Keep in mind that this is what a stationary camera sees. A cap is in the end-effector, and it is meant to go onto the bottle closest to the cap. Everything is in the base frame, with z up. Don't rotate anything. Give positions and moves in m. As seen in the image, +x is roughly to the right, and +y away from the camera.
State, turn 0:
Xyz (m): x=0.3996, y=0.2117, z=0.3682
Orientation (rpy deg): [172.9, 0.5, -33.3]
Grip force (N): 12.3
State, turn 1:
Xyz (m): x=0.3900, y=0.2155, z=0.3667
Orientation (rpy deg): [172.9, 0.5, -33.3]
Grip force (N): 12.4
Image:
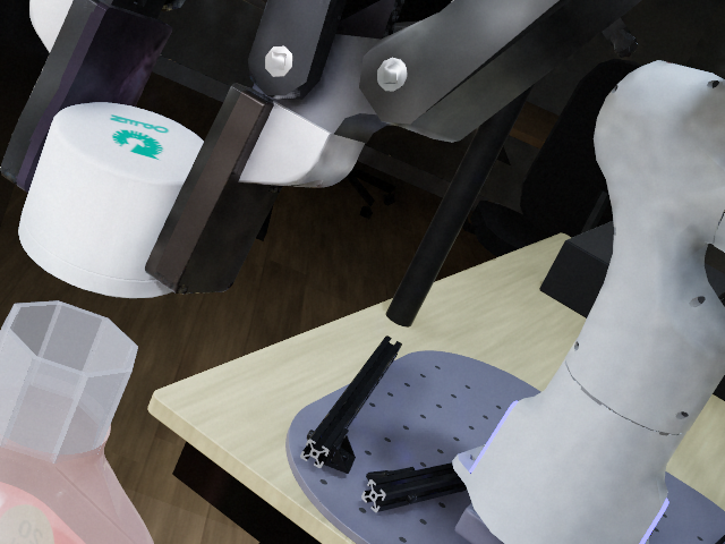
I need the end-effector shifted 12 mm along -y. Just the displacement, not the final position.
x=0.0000, y=-0.0120, z=0.0000

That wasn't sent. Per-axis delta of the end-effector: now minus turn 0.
x=-0.0096, y=0.0038, z=-0.0015

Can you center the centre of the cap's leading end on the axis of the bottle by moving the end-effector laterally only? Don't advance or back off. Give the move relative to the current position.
x=-0.0003, y=0.0001, z=0.0000
